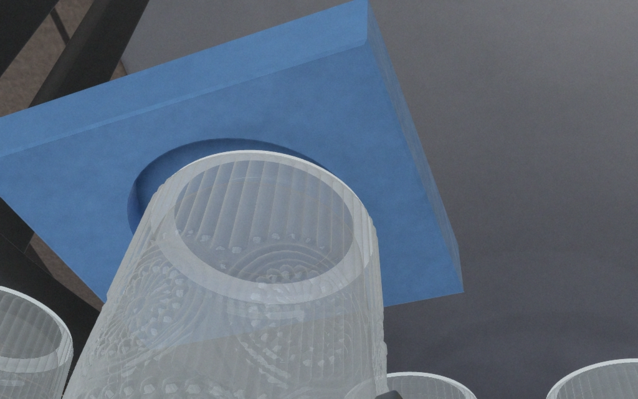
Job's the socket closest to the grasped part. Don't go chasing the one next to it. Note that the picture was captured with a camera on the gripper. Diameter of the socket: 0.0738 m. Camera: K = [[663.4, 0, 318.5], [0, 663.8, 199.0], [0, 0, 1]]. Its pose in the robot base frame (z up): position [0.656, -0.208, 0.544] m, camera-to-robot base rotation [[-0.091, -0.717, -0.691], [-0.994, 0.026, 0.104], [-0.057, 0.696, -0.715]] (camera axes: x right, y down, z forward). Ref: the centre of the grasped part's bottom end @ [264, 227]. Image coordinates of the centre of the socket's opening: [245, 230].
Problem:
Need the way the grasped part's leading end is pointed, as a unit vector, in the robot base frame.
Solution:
[0.01, -0.01, -1.00]

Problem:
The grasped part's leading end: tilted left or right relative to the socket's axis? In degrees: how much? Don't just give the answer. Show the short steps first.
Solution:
Leading end at [264, 227]
50 mm back along its center line: [238, 375]
If it were straight, that would be at [240, 374]
The difference has a component of 2.1 px left
At about 4.06 px/mm, that's 2.1 / 4.06 = 0.5 mm
Its back end leans asin(0.5 / 50) = 1° that way, so its leading end points right
Final answer: 1° right

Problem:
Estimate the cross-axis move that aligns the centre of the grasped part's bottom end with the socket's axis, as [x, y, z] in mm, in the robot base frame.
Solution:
[-5.5, 7.0, 0.0]

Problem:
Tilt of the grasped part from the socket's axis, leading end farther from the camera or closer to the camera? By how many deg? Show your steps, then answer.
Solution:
Leading end at [264, 227]
50 mm back along its center line: [238, 375]
If it were straight, that would be at [240, 374]
The difference has a component of 1.4 px farther from the camera
At about 2.12 px/mm, that's 1.4 / 2.12 = 0.7 mm
Its back end leans asin(0.7 / 50) = 1° that way, so its leading end points closer to the camera
Final answer: 1° closer

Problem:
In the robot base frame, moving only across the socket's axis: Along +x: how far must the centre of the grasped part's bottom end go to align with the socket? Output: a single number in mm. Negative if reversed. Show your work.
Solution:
Move right ≈ -5.3 mm, along [-0.27, -0.96, 0.00]
Move farther from the camera ≈ 7.2 mm, along [-0.96, 0.27, 0.00]
x: -5.3 × -0.27 + 7.2 × -0.96 = -5.5 mm
Final answer: -5.5

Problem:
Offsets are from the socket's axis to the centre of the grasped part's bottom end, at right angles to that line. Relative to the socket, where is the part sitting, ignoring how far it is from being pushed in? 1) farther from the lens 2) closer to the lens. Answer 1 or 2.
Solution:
2

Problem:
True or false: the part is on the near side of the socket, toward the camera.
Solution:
True

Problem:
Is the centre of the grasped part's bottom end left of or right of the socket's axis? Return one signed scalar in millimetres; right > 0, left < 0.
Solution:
5.3

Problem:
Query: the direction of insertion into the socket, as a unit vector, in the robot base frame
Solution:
[0.00, 0.00, -1.00]
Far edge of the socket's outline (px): [234, 300]
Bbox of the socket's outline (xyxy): [127, 138, 364, 302]
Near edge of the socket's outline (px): [260, 140]
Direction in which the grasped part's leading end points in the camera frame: [0.07, -0.70, 0.71]
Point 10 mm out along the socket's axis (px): [241, 254]
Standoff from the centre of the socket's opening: 4.1 mm
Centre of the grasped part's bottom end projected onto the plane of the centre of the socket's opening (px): [265, 217]
